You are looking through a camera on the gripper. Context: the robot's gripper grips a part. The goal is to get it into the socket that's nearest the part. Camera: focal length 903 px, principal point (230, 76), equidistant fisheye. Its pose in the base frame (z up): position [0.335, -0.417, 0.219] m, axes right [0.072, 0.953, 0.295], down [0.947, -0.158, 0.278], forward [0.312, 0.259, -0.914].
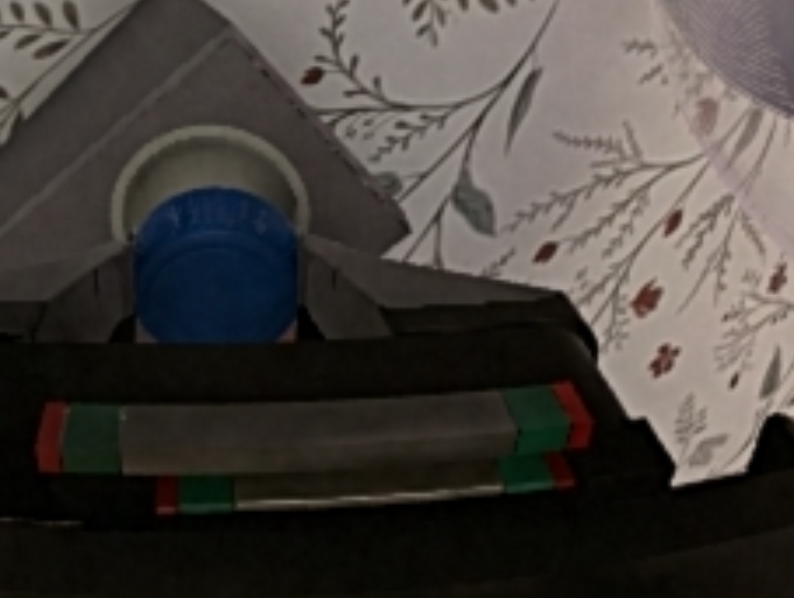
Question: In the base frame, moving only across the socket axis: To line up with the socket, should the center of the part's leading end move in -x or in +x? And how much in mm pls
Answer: -x, 0.4 mm

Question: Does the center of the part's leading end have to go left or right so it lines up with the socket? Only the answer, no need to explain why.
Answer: Left

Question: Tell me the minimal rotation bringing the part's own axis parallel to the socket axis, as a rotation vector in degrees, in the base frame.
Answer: [0, -9, -3]

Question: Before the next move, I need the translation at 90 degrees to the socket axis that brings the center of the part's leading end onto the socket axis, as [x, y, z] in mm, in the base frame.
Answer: [-0.4, -1.6, -0.5]

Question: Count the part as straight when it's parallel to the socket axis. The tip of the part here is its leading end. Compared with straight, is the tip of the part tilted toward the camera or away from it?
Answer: The tip is tilted 9° toward the camera.

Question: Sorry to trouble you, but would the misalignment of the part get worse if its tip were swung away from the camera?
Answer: No

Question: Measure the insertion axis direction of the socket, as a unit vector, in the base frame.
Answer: [0.04, 0.30, -0.95]

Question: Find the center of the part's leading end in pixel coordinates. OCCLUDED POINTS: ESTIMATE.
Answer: (216, 257)

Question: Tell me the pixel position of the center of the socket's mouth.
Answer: (209, 219)

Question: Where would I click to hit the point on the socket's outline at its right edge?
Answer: (298, 224)

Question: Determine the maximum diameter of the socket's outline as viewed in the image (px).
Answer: 177 px

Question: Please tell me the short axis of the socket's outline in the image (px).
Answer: 159 px

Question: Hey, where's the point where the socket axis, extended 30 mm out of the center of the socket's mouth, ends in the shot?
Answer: (203, 295)

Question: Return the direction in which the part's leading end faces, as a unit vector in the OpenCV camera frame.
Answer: [0.00, -0.42, 0.91]

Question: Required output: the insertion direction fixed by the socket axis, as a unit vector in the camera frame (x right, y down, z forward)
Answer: [0.01, -0.27, 0.96]

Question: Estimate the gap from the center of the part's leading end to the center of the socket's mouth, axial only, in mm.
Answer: 15.8 mm

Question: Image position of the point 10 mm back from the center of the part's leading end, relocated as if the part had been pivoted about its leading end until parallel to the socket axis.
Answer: (214, 284)

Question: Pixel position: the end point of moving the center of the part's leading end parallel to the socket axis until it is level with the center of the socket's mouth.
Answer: (218, 220)
